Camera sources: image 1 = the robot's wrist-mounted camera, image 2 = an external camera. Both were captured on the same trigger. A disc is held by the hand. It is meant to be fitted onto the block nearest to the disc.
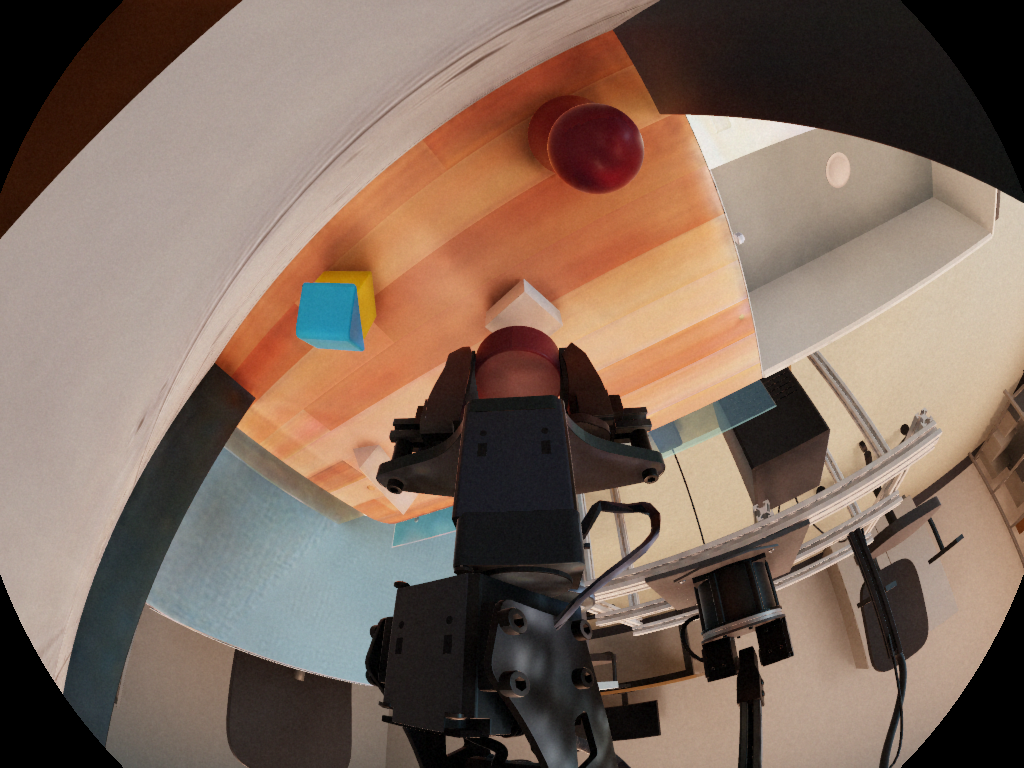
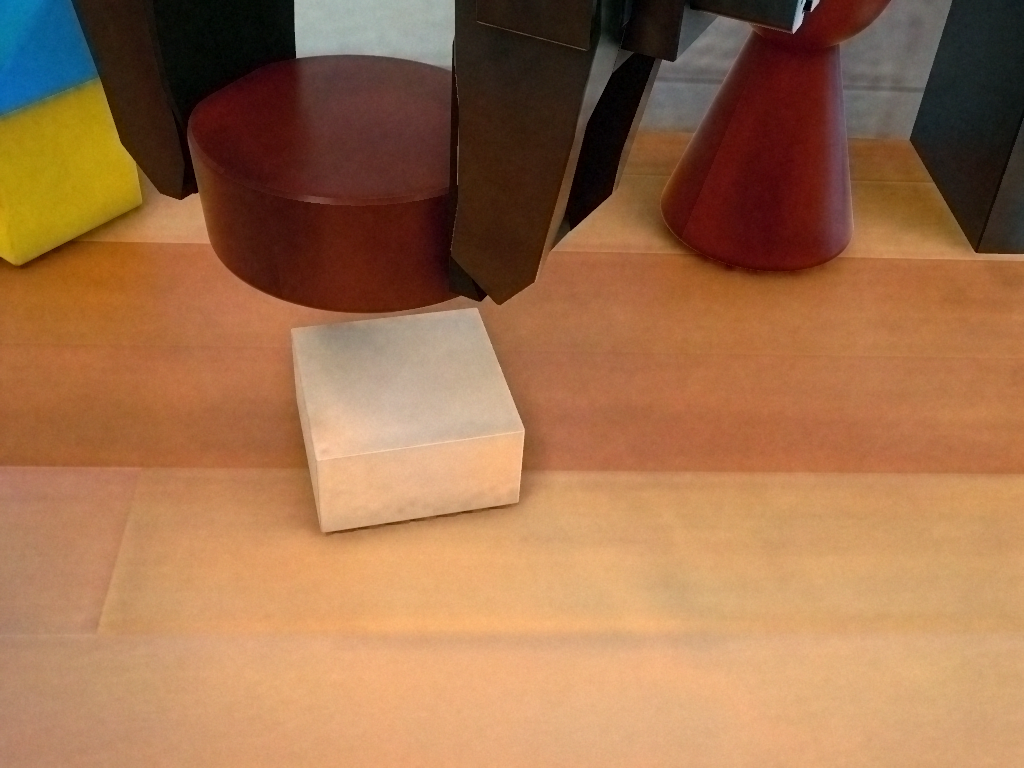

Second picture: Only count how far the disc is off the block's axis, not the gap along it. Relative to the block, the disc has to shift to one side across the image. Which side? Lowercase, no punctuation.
right
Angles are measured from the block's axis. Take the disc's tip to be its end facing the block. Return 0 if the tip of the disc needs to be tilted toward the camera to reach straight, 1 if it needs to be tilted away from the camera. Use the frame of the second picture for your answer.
1
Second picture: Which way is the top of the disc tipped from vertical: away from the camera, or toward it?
away
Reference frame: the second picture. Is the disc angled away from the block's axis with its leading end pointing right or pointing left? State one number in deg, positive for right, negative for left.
-1
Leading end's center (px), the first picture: (517, 361)
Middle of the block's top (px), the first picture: (524, 326)
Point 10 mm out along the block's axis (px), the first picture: (524, 337)
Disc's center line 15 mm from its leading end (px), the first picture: (518, 381)
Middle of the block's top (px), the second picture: (403, 376)
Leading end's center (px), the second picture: (366, 229)
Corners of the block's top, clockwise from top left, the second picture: (288, 327), (478, 305), (527, 430), (314, 460)
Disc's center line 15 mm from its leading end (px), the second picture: (364, 124)
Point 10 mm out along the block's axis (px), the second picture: (402, 322)
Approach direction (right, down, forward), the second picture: [-0.06, 0.76, 0.65]
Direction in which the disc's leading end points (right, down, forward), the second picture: [-0.07, 0.78, 0.62]
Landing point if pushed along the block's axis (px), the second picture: (370, 378)
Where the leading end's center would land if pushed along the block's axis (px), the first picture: (517, 331)
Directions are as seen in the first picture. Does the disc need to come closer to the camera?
Yes.
